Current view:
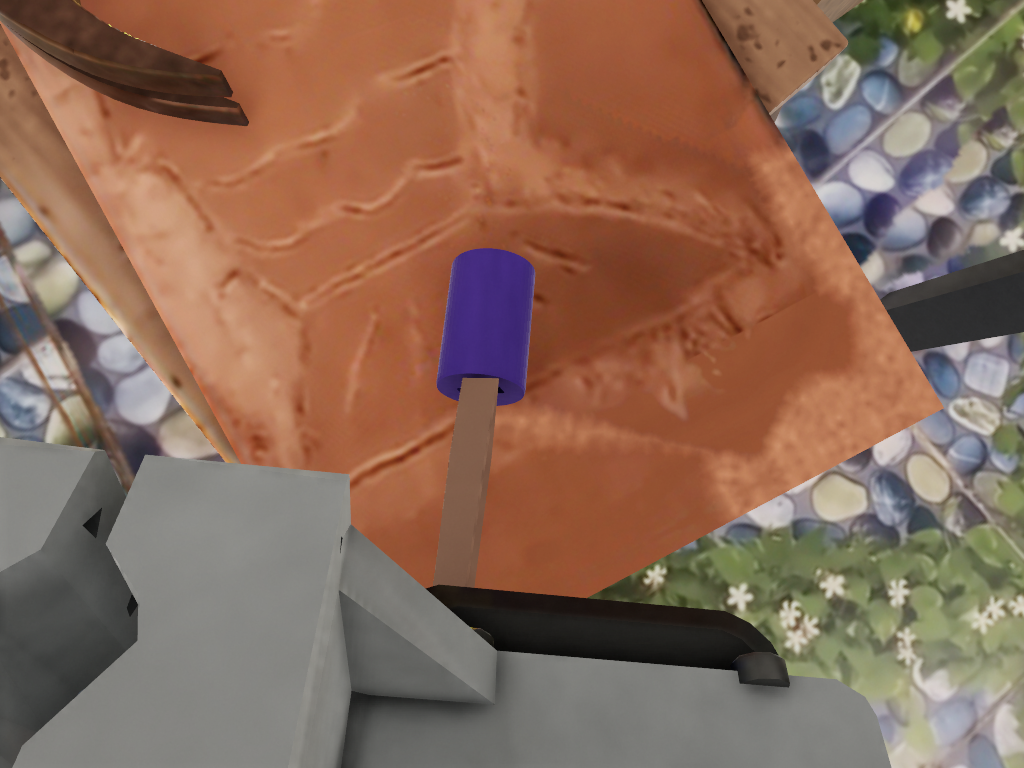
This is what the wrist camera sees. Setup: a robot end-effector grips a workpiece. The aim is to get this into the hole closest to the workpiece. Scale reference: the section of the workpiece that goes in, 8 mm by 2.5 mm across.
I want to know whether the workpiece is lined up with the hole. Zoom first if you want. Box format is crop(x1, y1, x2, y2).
crop(360, 320, 620, 580)
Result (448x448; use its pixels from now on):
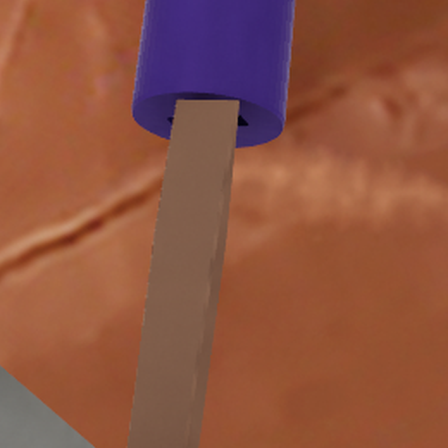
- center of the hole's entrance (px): (207, 121)
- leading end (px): (207, 100)
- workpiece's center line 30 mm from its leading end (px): (171, 375)
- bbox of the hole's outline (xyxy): [165, 113, 250, 129]
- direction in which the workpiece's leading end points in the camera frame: [0.12, -0.97, 0.20]
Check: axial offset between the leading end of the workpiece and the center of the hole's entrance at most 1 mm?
yes
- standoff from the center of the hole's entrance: 0.001 m
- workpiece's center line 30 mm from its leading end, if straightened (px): (177, 372)
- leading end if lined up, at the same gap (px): (207, 127)
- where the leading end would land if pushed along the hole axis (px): (208, 94)
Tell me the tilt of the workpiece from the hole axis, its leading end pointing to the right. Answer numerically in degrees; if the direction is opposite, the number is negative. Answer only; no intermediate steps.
+1.1
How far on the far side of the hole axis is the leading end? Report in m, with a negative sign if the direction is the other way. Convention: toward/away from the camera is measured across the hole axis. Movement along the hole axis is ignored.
-0.008
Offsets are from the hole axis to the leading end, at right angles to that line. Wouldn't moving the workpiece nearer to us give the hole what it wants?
No
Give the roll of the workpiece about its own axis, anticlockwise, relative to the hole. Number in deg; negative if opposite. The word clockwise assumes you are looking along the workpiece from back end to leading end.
+6.0
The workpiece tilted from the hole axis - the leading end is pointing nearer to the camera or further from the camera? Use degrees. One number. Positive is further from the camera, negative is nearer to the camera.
-10.2
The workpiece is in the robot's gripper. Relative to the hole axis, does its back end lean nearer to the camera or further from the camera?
further
